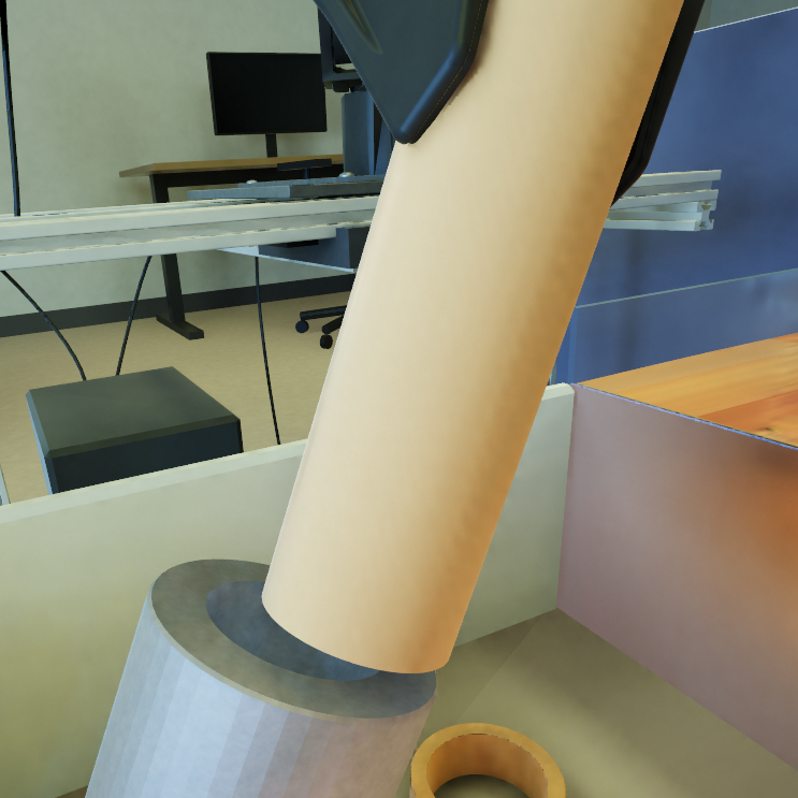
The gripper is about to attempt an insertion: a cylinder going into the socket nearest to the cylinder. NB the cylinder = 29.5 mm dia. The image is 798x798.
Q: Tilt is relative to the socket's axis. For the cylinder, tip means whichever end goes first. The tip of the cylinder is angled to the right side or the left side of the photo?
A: It is angled to the right side.

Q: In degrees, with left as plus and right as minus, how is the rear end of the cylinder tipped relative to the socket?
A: +2°

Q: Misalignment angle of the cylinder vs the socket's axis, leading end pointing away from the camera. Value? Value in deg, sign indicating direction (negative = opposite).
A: -1

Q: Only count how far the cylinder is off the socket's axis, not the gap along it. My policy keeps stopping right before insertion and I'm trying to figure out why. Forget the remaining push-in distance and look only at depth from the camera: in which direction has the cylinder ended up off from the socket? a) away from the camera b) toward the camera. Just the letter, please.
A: b

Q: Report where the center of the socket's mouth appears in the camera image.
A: (296, 625)

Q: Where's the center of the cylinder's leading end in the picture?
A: (355, 620)

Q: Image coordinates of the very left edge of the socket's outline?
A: (210, 591)

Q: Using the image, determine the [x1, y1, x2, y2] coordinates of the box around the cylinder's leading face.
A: [261, 578, 449, 673]

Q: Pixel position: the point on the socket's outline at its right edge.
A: (385, 660)

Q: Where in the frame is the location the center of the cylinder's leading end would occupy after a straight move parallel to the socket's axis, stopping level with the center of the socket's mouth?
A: (341, 658)

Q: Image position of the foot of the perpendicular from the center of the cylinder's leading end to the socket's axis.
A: (309, 589)

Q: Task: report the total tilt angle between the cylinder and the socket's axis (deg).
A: 3°
